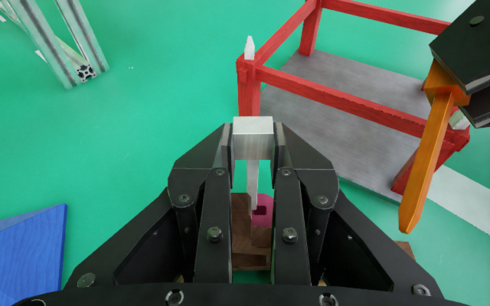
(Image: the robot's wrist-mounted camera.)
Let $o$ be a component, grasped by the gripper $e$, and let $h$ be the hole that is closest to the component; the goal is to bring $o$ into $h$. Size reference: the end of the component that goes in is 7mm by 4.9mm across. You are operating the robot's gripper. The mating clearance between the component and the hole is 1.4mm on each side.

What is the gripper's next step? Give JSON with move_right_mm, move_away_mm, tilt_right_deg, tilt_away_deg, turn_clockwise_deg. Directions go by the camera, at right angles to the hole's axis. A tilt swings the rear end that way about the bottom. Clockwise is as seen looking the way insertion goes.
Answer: {"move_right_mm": 6.1, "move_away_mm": 0.1, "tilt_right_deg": 1, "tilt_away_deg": -2, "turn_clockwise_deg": 0}
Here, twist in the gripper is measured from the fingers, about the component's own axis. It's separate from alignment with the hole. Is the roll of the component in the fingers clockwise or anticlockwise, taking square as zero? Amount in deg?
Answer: 2° anticlockwise
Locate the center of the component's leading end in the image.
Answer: (251, 208)
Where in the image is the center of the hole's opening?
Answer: (259, 210)
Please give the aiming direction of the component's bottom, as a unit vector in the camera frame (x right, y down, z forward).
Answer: [0.01, 0.64, 0.77]
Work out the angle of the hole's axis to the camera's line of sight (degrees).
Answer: 26
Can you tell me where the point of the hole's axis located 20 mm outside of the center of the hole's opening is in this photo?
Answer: (261, 197)
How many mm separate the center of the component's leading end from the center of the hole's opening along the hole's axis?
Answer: 2 mm
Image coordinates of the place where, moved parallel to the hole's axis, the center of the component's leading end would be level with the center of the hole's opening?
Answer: (251, 209)
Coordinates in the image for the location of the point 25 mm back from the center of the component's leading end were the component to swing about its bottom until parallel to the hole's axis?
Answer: (252, 191)
